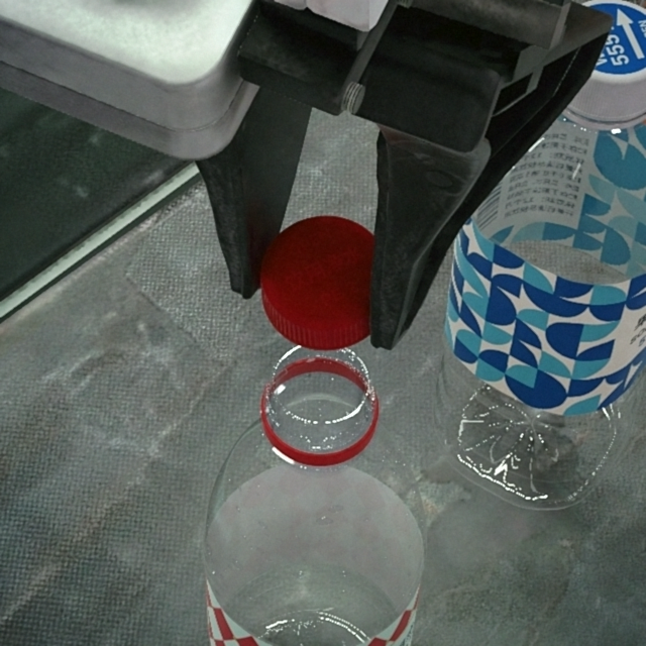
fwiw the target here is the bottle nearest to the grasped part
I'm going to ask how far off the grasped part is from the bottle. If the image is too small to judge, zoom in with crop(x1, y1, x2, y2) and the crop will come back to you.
crop(200, 180, 500, 480)
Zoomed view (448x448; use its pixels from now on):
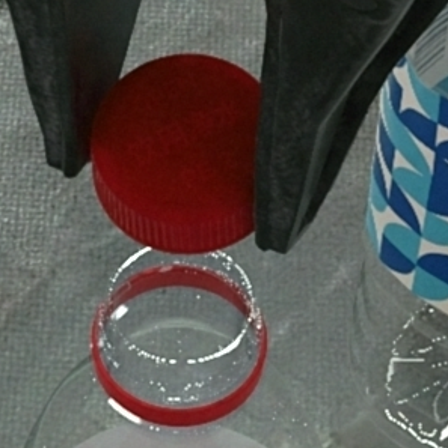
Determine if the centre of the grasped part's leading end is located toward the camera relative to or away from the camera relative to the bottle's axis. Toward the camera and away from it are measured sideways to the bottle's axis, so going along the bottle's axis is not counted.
away
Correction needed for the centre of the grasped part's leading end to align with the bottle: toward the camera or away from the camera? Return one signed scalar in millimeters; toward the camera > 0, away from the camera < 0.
1.6
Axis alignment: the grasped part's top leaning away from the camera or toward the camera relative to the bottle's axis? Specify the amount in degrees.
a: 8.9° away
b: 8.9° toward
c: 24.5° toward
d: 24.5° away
b
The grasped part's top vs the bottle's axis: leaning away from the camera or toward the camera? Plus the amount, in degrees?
toward, 8.9°
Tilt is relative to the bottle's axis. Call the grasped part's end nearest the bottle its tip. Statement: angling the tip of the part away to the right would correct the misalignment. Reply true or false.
false
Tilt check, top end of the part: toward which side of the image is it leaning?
Left
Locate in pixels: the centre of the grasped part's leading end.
(189, 167)
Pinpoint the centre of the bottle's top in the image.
(181, 301)
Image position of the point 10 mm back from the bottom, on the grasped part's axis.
(186, 136)
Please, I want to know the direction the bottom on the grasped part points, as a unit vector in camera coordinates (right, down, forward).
[0.05, 0.44, 0.90]
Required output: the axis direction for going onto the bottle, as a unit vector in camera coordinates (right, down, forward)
[-0.02, 0.57, 0.82]
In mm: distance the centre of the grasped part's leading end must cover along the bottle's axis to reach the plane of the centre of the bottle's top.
33.9 mm
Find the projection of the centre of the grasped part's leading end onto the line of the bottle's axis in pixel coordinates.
(186, 176)
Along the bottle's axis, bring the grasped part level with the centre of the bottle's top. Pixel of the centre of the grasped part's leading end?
(184, 292)
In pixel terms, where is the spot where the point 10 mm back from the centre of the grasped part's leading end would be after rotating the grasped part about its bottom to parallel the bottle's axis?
(191, 127)
